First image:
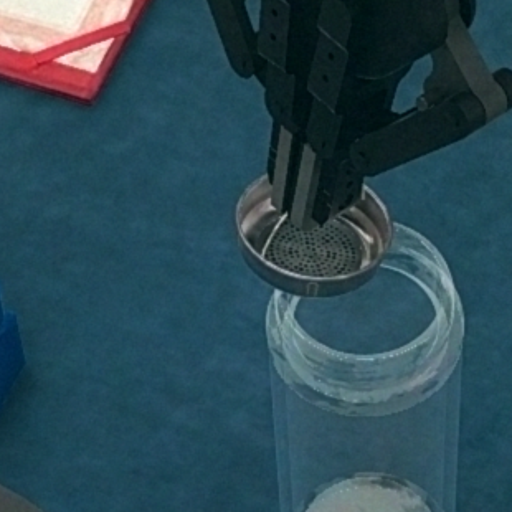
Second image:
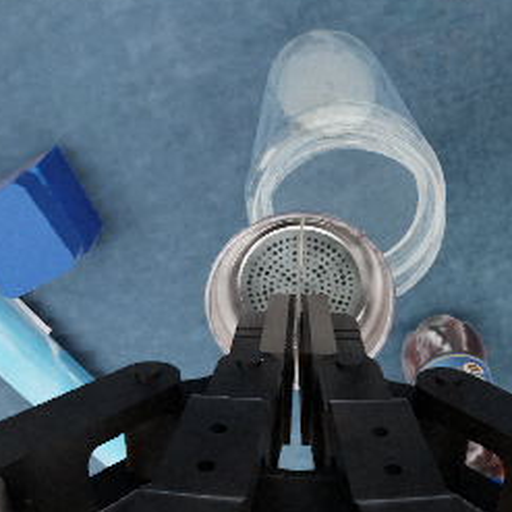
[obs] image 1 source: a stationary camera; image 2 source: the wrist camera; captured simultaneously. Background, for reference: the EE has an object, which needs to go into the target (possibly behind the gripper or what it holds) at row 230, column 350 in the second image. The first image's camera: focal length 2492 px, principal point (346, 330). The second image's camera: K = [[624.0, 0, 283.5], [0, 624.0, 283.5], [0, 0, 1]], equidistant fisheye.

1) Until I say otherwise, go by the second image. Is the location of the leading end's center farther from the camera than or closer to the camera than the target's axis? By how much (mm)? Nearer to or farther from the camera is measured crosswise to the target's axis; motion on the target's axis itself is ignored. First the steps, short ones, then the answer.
The second image: leading end at (300, 287), target at (350, 230)
The first image: leading end at (309, 252), target at (364, 288)
Let g be the gap along the axis, d the offset away from the second image's camera, and s the offset to the right in the second image
s ≈ -16.4 mm
In the second image it looks 13.6 mm out along the axis: 0.46 g + 0.88 d + 0.08 s = 13.6
In the first image it looks 11.7 mm out along the axis: 0.56 g - 0.65 d - 0.51 s = 11.7
Solving: g = 15.9 mm, d = 8.6 mm
Final answer: 8.6 mm farther

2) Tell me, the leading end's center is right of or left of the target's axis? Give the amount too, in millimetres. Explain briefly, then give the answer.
Leading end at (300, 287), target at (350, 230)
Gap along the axis ≈ 15.7 mm
Pushed straight in, it lands at (299, 260)
Its miss has a component of 53.2 px left
Scale that way ≈ 3.25 px/mm
Offset = 53.2 / 3.25 = 16.4 mm
Final answer: 16.4 mm left

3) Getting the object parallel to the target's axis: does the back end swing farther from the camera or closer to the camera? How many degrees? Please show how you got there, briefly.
Leading end at (300, 287)
10 mm back along its center line: (300, 299)
If it were straight, that would be at (300, 306)
The difference has a component of 6.2 px closer to the camera
At about 3.02 px/mm, that's 6.2 / 3.02 = 2.1 mm
Its back end leans asin(2.1 / 10) = 12° that way, so its leading end points farther from the camera
Final answer: 12° farther

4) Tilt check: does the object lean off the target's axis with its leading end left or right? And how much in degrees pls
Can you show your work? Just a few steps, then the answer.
Leading end at (300, 287)
10 mm back along its center line: (300, 299)
If it were straight, that would be at (300, 306)
The difference has a component of 0.8 px right
At about 3.62 px/mm, that's 0.8 / 3.62 = 0.2 mm
Its back end leans asin(0.2 / 10) = 1° that way, so its leading end points left
Final answer: 1° left

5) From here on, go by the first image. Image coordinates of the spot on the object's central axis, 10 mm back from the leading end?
(312, 231)

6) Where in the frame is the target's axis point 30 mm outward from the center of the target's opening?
(364, 235)

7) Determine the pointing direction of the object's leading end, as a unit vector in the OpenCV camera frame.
[-0.13, 0.66, 0.74]

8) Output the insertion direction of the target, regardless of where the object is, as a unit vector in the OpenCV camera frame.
[0.01, 0.55, 0.84]

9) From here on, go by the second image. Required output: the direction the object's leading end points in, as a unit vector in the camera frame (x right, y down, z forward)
[0.01, -0.34, 0.94]

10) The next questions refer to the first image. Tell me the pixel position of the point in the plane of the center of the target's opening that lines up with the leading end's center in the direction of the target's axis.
(310, 279)

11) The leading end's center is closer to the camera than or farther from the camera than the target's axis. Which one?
farther

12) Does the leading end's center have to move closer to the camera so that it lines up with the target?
yes
